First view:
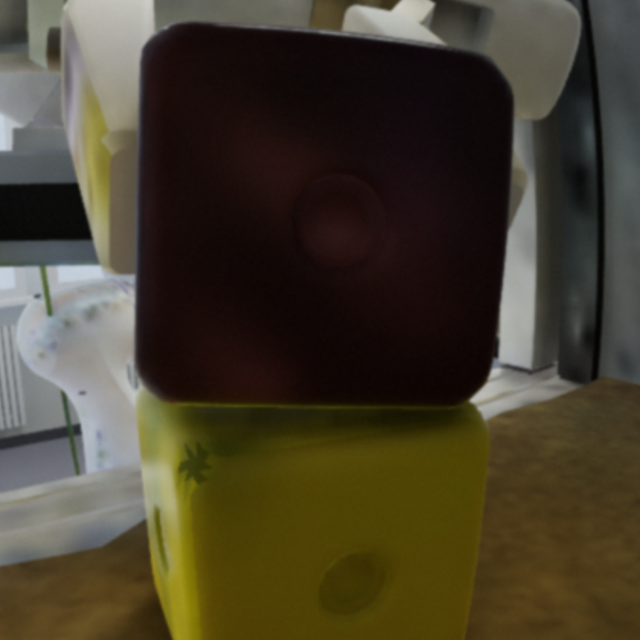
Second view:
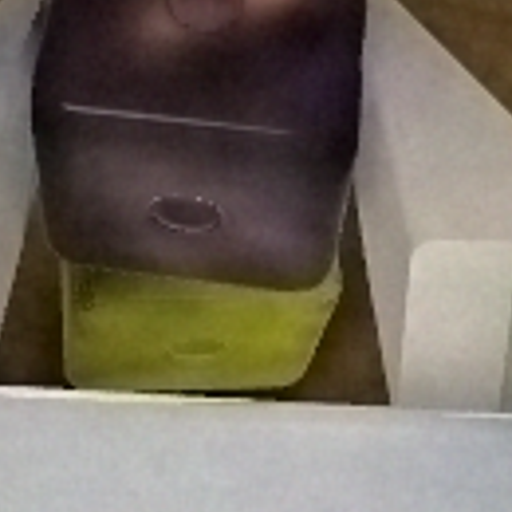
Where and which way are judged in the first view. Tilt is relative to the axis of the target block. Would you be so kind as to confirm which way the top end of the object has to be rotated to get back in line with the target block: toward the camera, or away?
Away
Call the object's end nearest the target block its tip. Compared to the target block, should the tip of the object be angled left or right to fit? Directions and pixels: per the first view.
Right.
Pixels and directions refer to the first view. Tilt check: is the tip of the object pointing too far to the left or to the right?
left
